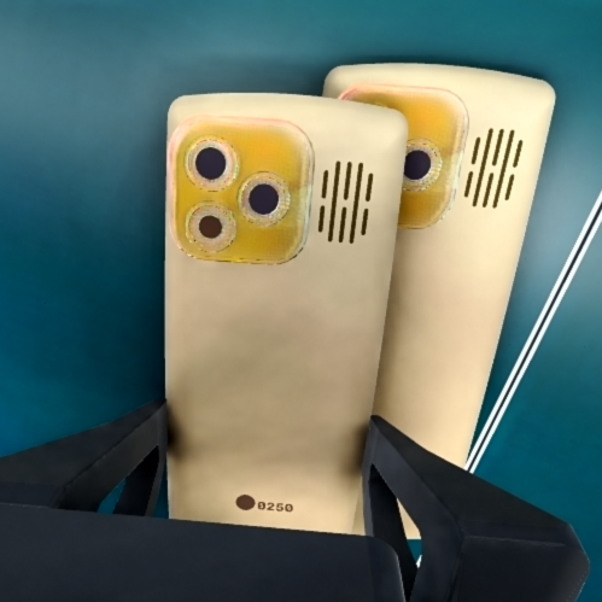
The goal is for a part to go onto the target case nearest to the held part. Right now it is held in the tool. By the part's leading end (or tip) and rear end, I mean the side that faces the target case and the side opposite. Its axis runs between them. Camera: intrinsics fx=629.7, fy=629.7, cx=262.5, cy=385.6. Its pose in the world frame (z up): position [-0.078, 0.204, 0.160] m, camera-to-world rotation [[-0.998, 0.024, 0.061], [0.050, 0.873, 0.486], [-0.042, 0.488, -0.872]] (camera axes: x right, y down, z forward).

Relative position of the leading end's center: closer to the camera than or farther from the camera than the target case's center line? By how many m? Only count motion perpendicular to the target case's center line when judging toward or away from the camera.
farther, 0.0005 m

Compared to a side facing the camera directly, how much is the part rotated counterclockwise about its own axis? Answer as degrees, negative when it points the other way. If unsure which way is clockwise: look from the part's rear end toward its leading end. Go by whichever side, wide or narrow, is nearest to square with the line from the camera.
+2

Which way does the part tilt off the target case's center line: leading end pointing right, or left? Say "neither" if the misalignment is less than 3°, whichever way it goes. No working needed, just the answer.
neither

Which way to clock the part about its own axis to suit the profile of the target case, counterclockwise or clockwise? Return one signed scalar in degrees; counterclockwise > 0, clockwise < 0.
+1

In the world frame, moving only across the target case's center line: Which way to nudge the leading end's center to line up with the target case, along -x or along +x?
-x

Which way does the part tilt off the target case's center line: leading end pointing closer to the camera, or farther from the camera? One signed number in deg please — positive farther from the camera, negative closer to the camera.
+1

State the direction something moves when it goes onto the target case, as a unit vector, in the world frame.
[0.00, 0.00, -1.00]

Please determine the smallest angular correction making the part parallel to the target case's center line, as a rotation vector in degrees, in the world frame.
[-1, -1, 0]
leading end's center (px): [270, 377]
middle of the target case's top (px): [396, 353]
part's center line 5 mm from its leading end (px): [269, 386]
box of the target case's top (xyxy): [293, 81, 548, 541]
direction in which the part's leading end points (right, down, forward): [0.06, -0.48, 0.88]
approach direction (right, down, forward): [0.04, -0.49, 0.87]
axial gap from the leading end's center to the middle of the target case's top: 0.0034 m
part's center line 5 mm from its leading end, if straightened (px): [269, 386]
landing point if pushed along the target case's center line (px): [270, 371]
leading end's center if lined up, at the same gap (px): [398, 359]
